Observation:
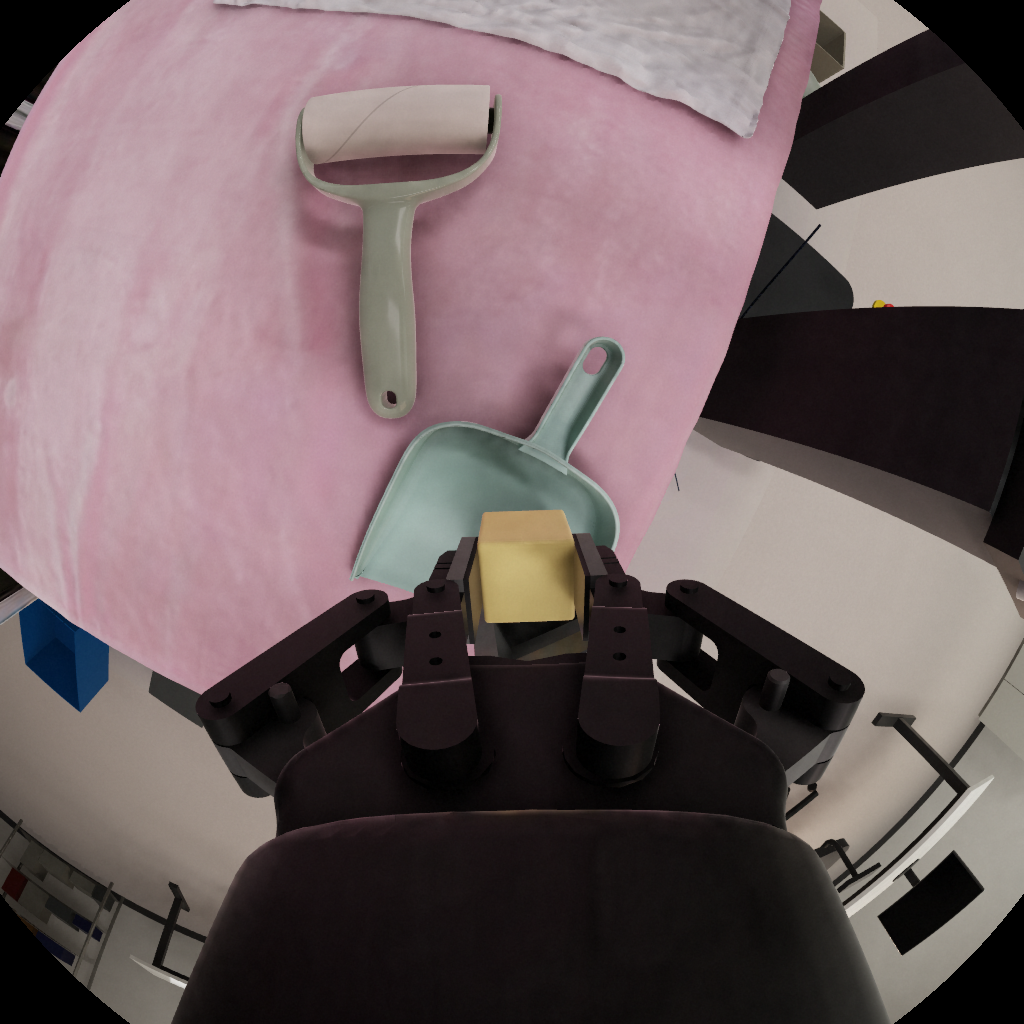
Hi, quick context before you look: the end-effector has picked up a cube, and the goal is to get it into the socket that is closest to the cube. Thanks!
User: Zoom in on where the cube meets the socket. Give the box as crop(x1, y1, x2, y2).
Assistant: crop(410, 500, 650, 740)
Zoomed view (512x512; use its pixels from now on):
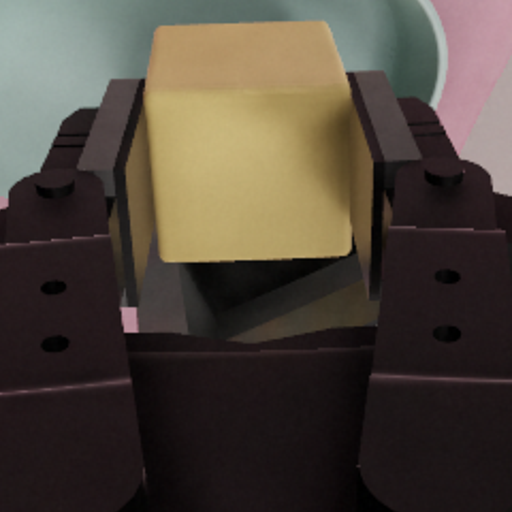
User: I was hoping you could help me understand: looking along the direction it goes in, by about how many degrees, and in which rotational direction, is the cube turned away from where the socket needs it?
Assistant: 6.6° clockwise
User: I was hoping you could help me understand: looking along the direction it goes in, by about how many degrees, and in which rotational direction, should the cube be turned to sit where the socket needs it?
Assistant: 6.6° counterclockwise
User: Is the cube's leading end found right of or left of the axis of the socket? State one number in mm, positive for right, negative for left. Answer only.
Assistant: 2
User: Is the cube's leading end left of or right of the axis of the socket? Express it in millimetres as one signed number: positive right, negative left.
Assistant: 2
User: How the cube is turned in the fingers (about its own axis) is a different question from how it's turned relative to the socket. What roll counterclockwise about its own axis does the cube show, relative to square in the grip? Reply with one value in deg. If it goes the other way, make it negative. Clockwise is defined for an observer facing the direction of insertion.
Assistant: 1.2
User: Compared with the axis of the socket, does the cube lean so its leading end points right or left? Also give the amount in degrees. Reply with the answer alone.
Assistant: left, 22.4 deg
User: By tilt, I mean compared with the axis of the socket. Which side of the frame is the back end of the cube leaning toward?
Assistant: Right
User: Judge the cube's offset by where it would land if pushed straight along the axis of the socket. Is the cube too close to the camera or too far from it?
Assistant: Too close
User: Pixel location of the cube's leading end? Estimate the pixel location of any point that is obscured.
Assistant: (252, 214)
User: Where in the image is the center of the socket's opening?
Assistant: (265, 262)
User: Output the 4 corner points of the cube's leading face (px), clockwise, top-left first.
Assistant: (168, 175), (330, 168), (352, 259), (159, 268)
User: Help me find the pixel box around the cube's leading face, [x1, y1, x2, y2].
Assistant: [159, 168, 352, 268]
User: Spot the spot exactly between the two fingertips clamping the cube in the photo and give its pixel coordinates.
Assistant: (249, 143)
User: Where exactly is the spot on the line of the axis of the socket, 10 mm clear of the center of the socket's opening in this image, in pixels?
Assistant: (243, 222)
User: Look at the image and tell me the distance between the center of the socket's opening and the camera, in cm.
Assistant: 17.8 cm
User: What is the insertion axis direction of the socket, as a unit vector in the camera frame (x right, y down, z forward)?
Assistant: [0.42, 0.85, 0.32]
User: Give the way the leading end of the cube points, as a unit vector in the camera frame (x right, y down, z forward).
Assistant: [0.05, 0.95, 0.32]
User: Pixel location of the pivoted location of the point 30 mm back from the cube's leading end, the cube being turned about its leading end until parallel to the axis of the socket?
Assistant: (179, 77)
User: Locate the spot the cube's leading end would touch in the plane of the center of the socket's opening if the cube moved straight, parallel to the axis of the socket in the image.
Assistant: (277, 260)
